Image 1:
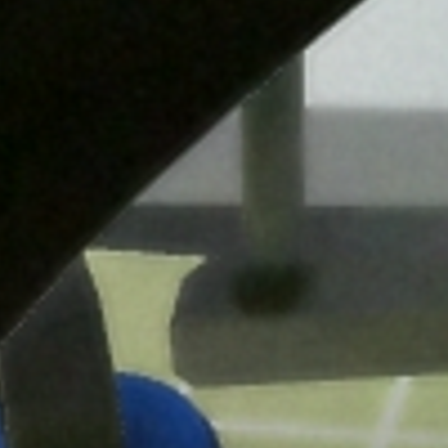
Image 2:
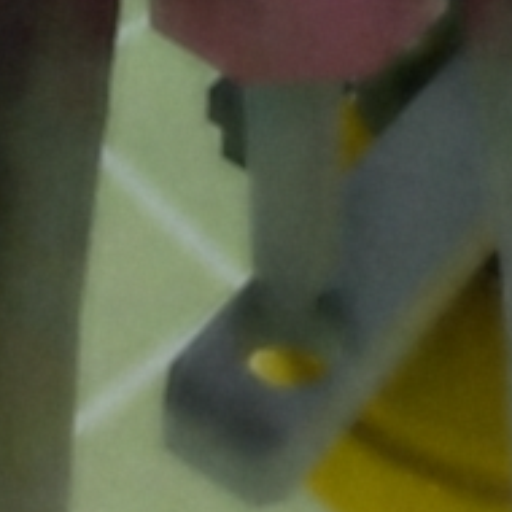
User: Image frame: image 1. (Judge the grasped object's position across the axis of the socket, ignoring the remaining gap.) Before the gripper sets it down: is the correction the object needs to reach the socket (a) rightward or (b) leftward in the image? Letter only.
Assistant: b
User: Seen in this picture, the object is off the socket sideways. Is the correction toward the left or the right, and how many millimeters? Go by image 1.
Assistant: Toward the left, 0.6 mm
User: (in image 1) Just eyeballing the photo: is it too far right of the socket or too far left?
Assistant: It's too far right.
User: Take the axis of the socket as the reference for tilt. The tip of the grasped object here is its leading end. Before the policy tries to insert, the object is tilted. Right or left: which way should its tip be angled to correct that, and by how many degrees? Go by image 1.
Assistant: Right, 2 degrees
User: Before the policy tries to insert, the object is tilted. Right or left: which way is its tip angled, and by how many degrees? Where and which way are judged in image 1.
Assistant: Left, 2 degrees
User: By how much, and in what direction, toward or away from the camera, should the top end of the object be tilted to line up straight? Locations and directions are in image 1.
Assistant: 5° toward the camera
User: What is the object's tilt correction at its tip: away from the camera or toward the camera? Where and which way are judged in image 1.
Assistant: The tip needs 5° away from the camera.
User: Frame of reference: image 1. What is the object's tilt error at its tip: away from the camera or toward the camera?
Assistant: The tip is off by 5° toward the camera.
